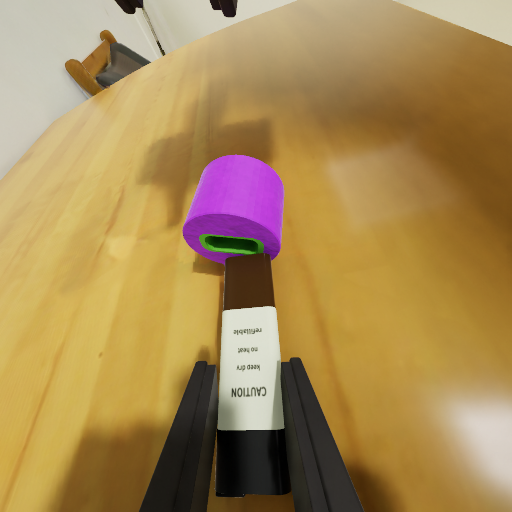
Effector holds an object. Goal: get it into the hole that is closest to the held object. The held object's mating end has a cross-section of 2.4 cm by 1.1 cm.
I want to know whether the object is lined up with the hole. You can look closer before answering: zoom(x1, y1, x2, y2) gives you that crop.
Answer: zoom(50, 220, 330, 500)
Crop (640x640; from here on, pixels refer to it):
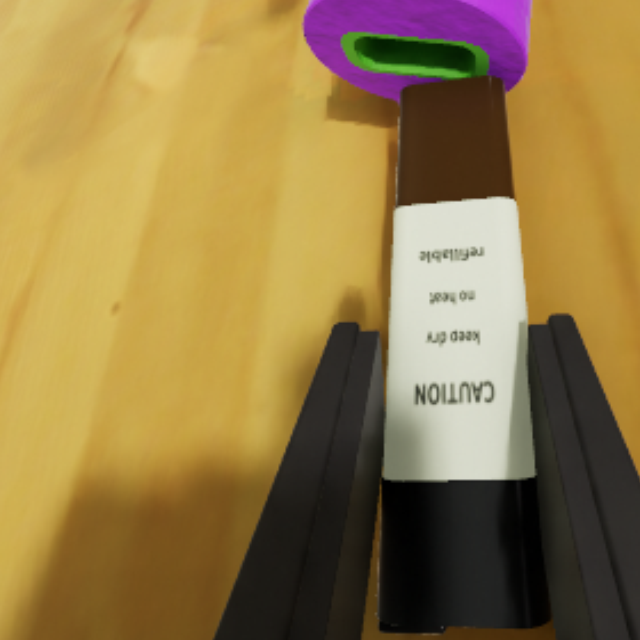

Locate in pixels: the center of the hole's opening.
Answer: (415, 58)

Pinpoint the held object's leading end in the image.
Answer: (453, 91)

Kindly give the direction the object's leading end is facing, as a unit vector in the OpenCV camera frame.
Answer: [-0.04, -0.86, 0.51]

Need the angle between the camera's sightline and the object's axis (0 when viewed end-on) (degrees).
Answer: 61°

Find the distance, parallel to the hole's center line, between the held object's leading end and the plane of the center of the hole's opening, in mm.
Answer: 3.7 mm

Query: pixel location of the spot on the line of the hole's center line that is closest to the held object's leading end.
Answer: (412, 72)

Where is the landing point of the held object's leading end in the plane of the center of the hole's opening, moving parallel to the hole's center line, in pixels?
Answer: (455, 78)

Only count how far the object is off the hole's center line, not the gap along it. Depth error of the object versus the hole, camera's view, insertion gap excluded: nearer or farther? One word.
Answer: farther

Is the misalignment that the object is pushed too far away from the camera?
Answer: Yes

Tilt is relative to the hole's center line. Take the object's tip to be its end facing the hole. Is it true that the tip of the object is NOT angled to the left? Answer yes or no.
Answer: no

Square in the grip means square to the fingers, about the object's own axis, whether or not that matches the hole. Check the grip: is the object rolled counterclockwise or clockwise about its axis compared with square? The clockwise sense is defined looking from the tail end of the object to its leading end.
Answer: counterclockwise

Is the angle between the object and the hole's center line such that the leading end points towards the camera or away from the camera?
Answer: away

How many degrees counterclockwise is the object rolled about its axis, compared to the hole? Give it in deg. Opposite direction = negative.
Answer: 10

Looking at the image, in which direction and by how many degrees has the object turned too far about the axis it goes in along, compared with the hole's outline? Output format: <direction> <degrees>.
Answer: counterclockwise 10
